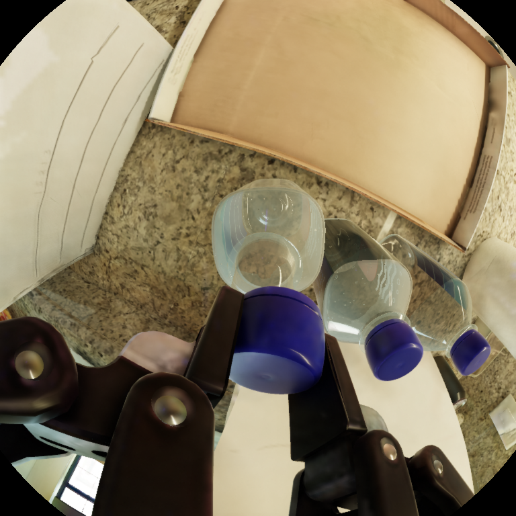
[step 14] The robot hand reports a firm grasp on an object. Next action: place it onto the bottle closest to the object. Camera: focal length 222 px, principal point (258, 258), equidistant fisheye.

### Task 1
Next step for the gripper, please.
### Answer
Swing the object's back end 7° to the right and 12° toward the viewer, pivoting on its leading end. Move the object 6.2 mm to the left and 3.0 mm toward the viewer. Then slide it straight on.
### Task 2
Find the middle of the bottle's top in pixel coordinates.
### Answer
(261, 291)
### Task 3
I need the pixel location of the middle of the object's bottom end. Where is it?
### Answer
(278, 317)
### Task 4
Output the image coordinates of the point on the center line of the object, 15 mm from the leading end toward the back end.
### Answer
(270, 356)
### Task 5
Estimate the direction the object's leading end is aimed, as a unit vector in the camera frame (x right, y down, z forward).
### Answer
[0.20, -0.56, 0.80]
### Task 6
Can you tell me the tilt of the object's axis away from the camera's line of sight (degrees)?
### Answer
50
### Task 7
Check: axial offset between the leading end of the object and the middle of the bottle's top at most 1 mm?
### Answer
no
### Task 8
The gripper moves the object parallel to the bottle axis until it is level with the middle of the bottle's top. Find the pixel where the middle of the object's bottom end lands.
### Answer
(278, 299)
